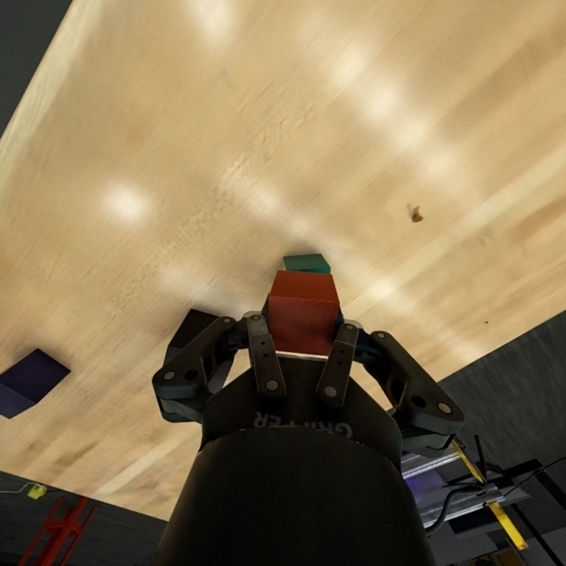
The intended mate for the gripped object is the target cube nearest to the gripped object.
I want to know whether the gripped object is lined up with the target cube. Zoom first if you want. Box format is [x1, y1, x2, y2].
[240, 220, 360, 340]
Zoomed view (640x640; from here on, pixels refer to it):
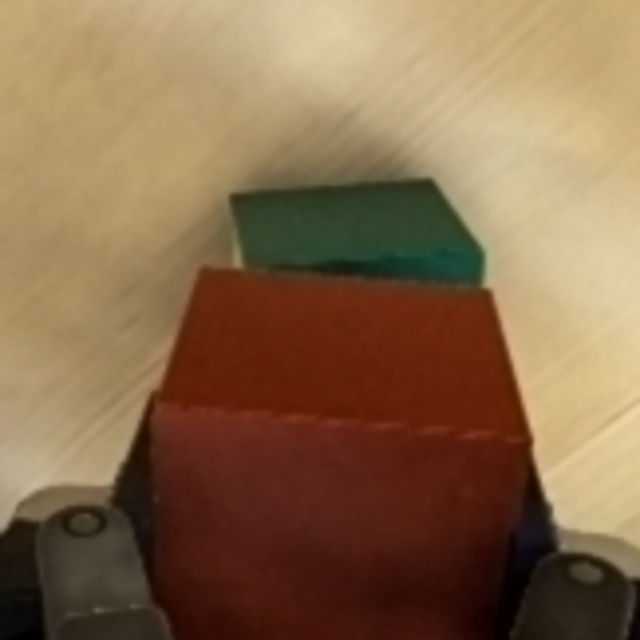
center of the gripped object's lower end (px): (332, 405)
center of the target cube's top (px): (365, 369)
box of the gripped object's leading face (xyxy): [190, 264, 493, 534]
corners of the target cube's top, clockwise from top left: (241, 268), (487, 249), (478, 461), (253, 479)
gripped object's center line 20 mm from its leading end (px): (330, 463)
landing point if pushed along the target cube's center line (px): (322, 372)
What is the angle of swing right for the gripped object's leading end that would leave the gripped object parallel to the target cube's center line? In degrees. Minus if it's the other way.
-9
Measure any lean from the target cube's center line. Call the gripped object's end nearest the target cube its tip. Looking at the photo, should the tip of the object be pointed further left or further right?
It should be pointed further left.
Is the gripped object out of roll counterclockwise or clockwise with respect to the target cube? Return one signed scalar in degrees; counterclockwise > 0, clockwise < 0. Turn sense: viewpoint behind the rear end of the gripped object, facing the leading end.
-6
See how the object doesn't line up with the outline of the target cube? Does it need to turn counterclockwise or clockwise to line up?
counterclockwise
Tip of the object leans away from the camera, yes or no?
Yes
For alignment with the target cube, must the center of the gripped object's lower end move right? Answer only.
yes
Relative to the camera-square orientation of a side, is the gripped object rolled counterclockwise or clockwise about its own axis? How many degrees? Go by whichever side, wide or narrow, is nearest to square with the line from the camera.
clockwise, 3°
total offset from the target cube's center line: 8.2 mm
